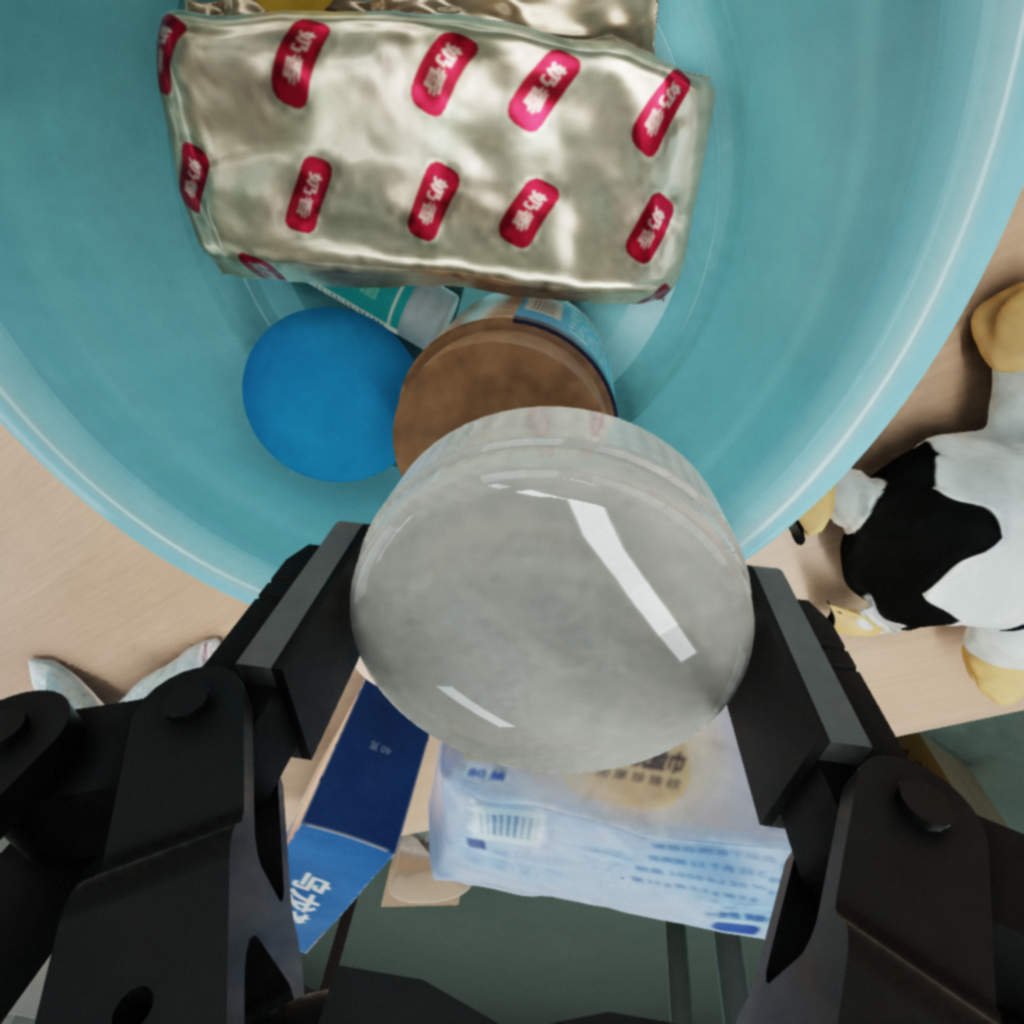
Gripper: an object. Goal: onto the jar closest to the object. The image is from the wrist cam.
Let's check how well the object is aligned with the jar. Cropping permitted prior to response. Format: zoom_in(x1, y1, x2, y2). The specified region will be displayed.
zoom_in(340, 220, 970, 850)
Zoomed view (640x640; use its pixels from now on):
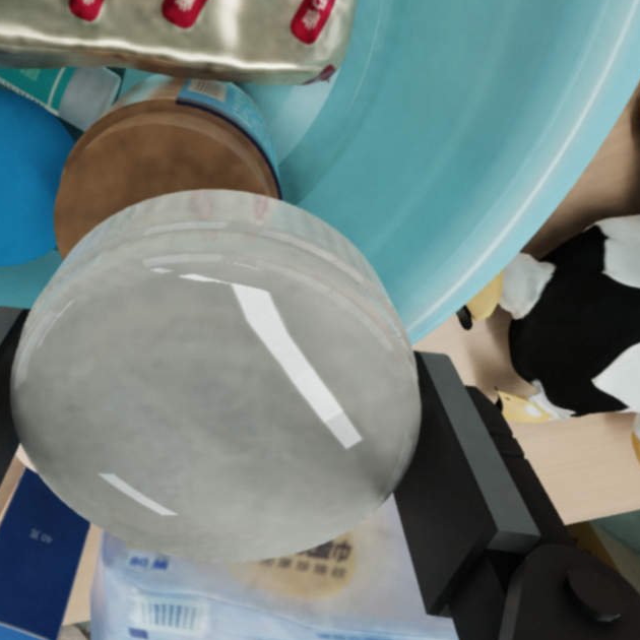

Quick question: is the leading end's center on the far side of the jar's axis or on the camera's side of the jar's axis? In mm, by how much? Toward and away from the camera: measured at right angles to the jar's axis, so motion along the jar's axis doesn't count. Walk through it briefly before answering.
Leading end at x=212, y=355, jar at x=161, y=237
Gap along the axis ≈ 46.1 mm
Pushed straight on, it lands at x=222, y=251
Its miss has a component of 1.2 px away from the camera
Scale that way ≈ 3.2 px/mm
Offset = 1.2 / 3.2 = 0.4 mm
So: Far side, 0.4 mm

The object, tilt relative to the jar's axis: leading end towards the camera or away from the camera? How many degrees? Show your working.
If it were straight, the object would be seen about 39° from end-on
It's seen about 37° from end-on
Its back end leans 39 - 37 = 2° towards the camera, so its leading end points away from the camera
So: Away, 2°

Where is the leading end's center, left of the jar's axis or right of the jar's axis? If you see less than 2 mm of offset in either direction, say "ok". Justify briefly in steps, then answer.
Leading end at x=212, y=355, jar at x=161, y=237
Gap along the axis ≈ 46.1 mm
Pushed straight on, it lands at x=222, y=251
Its miss has a component of 62.1 px right
Scale that way ≈ 3.58 px/mm
Offset = 62.1 / 3.58 = 17.3 mm
So: Right

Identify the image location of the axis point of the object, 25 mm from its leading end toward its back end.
x=204, y=448

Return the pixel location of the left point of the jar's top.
x=52, y=215

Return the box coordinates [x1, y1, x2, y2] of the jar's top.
[54, 123, 274, 327]

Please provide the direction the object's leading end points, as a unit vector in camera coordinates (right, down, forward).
[0.12, -0.50, 0.86]

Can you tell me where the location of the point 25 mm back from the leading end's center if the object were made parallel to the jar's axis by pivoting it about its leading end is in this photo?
x=203, y=453

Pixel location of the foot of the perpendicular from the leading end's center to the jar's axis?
x=129, y=336
